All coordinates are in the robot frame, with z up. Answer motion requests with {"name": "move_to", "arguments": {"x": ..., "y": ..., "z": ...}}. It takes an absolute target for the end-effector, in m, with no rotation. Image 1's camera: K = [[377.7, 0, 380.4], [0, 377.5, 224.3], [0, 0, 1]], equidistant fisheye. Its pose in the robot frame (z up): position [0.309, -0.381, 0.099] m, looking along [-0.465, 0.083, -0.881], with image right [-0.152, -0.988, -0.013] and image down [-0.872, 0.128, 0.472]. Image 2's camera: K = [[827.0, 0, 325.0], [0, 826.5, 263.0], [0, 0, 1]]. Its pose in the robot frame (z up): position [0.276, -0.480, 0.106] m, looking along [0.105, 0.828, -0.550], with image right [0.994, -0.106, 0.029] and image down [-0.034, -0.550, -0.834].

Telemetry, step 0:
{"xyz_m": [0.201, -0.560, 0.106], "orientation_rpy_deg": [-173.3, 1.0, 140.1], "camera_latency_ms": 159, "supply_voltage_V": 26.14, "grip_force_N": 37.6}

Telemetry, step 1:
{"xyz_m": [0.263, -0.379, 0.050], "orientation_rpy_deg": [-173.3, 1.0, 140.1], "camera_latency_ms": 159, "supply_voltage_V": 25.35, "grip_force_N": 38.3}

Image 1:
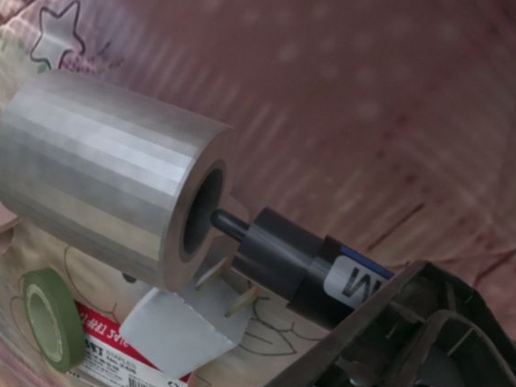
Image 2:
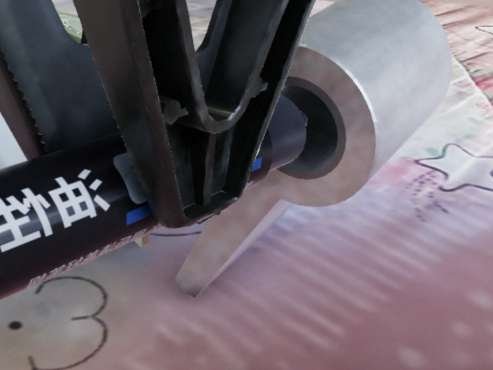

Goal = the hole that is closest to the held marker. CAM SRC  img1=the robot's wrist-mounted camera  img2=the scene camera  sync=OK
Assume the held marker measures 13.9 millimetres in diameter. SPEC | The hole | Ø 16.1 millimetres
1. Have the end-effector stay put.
{"name": "move_to", "arguments": {"x": 0.263, "y": -0.379, "z": 0.050}}
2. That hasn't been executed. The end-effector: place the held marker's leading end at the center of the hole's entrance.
{"name": "move_to", "arguments": {"x": 0.262, "y": -0.375, "z": 0.046}}
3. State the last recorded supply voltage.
25.35 V
